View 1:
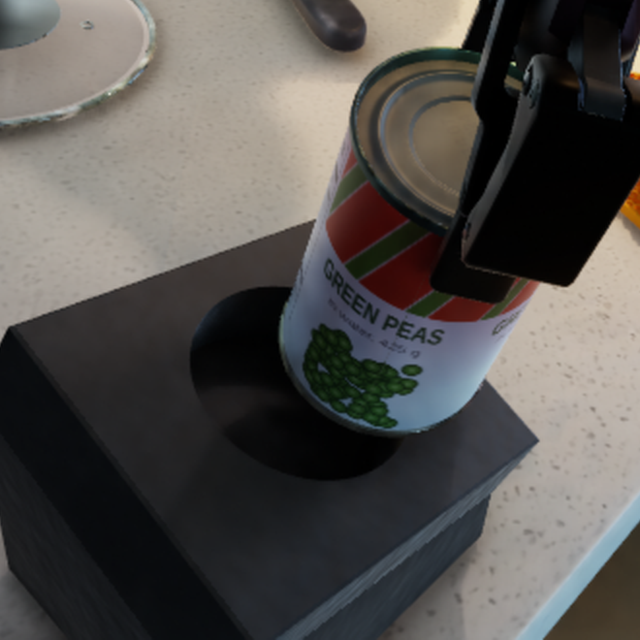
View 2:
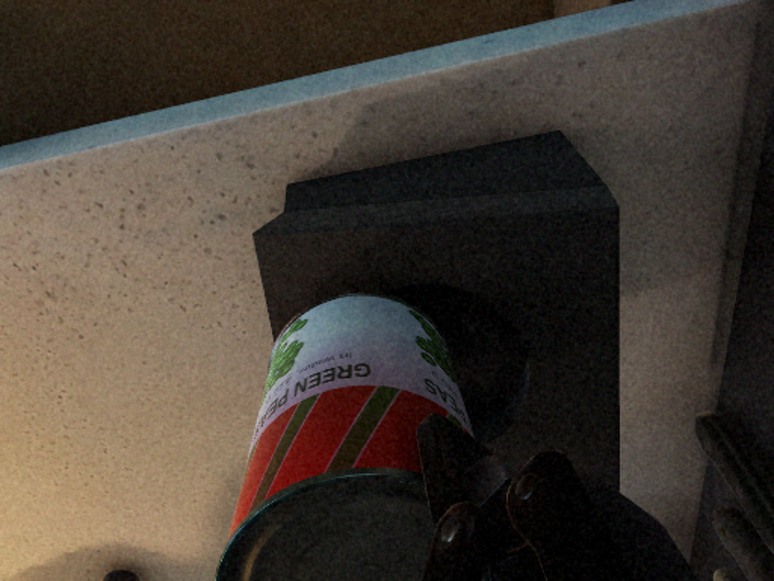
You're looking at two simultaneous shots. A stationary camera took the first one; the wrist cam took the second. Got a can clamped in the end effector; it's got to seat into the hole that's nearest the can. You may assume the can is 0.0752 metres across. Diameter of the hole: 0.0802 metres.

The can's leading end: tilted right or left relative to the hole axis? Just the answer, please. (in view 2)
Left

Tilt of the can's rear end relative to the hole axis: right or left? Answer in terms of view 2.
Right
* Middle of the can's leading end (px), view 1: (385, 341)
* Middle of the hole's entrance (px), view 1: (306, 377)
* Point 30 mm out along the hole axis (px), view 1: (343, 324)
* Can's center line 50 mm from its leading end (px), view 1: (423, 261)
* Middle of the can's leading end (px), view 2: (361, 375)
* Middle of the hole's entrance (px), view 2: (432, 373)
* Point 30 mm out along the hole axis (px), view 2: (421, 410)
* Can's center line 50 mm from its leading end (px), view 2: (363, 449)
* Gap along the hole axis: 12.9 mm
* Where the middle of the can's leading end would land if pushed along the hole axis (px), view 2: (368, 361)
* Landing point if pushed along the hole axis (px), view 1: (370, 363)

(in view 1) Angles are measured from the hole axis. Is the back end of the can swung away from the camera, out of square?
No
